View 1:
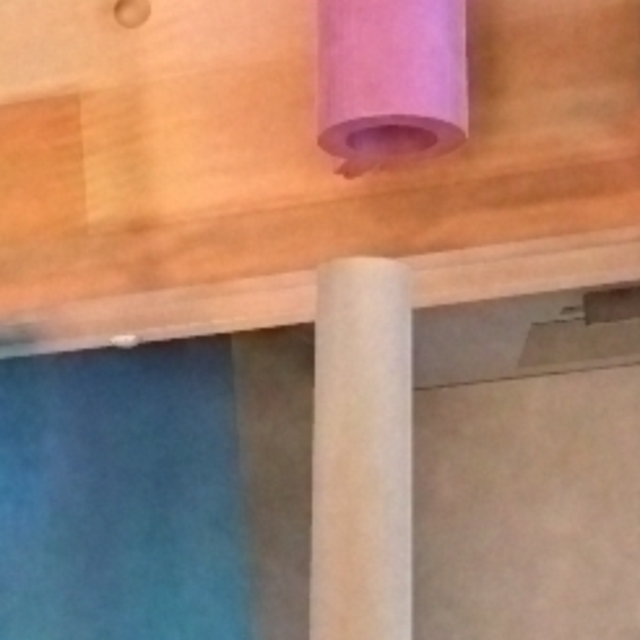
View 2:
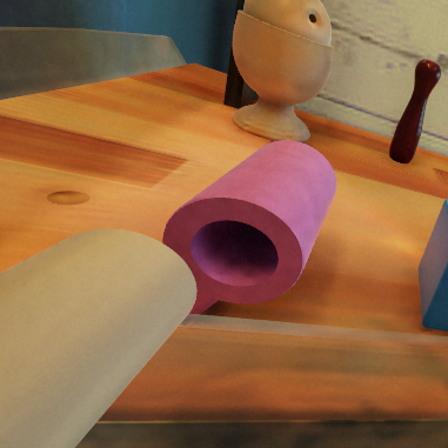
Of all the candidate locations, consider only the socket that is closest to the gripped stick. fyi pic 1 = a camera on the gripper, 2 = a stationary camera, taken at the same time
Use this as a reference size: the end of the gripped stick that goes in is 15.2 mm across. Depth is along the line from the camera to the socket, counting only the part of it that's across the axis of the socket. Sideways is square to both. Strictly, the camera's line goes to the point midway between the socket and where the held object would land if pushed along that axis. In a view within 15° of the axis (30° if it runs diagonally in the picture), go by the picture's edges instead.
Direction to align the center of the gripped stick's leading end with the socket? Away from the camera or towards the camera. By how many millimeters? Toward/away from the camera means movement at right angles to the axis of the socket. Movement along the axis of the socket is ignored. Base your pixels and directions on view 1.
Away, 11 mm
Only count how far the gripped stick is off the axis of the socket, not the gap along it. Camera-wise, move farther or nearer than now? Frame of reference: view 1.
Farther
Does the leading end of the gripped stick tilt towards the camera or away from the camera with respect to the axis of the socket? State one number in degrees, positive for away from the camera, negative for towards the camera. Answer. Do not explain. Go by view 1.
3
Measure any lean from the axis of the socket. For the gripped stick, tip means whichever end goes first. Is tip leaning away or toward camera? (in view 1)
away
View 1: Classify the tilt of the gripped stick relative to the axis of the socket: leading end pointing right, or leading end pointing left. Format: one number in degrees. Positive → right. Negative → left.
1
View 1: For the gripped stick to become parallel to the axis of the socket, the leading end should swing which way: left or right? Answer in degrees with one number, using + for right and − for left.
-1
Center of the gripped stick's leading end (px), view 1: (364, 267)
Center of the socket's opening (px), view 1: (391, 140)
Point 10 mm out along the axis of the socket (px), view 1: (392, 197)
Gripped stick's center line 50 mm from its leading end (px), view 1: (359, 594)
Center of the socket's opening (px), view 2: (235, 255)
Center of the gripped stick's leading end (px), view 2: (130, 281)
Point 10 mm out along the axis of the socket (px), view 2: (211, 286)
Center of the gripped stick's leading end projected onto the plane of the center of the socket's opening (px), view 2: (222, 200)
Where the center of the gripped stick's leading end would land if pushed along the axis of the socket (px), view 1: (362, 118)
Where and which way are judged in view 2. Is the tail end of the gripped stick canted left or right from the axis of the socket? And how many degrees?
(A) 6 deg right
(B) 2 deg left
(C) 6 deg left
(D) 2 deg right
B
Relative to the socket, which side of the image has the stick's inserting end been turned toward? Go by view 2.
Right
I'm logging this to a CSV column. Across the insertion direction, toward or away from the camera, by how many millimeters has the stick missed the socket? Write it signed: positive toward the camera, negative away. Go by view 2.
9
